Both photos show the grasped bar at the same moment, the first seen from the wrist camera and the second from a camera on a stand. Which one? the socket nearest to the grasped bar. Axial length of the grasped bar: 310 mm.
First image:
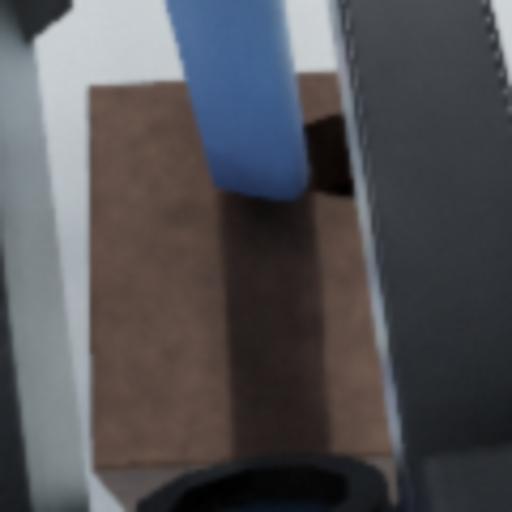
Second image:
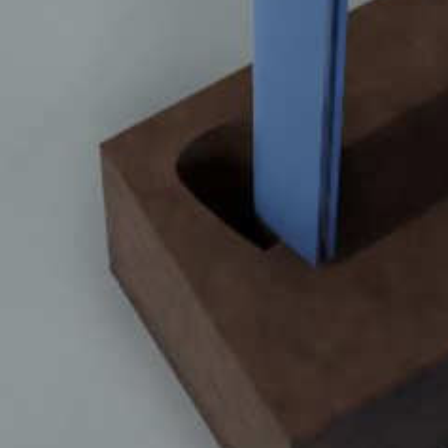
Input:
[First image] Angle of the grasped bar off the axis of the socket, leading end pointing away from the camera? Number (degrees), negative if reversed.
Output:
0

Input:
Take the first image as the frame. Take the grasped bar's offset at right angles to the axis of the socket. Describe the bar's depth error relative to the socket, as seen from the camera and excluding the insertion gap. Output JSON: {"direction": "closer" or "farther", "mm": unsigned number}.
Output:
{"direction": "closer", "mm": 1.5}

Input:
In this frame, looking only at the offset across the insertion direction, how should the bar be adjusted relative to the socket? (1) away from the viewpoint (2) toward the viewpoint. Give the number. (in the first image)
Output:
1

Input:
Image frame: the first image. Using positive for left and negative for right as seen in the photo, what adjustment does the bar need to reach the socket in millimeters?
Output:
-8.9 mm

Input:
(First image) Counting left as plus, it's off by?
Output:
8.9 mm

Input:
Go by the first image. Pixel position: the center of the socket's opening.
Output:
(325, 155)

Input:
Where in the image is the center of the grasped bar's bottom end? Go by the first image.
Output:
(261, 174)

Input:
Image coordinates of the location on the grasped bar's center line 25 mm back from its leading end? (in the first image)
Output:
(248, 109)

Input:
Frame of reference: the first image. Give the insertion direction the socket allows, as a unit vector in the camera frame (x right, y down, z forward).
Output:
[0.13, 0.34, 0.93]

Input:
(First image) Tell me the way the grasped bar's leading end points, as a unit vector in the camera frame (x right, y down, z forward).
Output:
[0.12, 0.35, 0.93]

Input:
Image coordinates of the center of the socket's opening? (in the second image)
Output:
(242, 186)

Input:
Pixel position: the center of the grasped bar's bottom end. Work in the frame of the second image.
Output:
(298, 221)

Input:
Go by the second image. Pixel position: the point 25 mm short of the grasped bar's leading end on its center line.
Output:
(300, 133)

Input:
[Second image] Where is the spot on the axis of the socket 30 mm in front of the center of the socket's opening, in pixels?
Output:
(245, 80)

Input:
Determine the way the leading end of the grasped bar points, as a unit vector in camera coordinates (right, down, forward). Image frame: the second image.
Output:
[-0.02, 0.41, 0.91]

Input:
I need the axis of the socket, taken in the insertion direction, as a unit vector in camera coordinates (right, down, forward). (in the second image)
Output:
[-0.03, 0.40, 0.92]

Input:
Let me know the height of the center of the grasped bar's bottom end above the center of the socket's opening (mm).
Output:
2.6

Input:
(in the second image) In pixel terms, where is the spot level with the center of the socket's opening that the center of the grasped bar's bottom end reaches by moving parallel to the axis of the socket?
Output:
(297, 229)

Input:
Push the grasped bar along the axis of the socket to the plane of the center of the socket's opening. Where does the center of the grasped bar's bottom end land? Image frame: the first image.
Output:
(262, 180)

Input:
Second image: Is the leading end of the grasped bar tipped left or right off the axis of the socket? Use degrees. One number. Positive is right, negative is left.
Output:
1

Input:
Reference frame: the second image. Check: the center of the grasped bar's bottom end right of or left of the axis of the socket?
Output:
Right

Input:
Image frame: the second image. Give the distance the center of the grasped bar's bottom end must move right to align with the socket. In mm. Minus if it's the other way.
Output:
-7.1
